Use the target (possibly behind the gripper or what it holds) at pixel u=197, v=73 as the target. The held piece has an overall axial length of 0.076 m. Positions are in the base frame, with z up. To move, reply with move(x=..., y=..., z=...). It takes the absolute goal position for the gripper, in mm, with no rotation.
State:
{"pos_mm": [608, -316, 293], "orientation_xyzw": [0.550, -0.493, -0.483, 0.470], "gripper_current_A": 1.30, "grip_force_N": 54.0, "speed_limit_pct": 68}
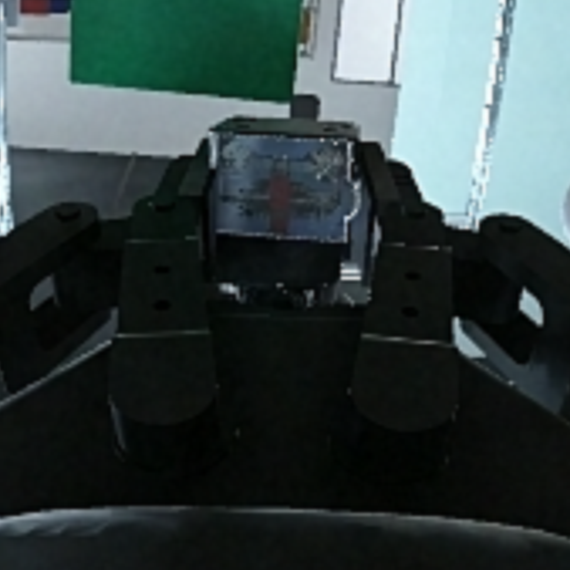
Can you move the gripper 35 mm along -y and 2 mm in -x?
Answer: move(x=606, y=-351, z=293)
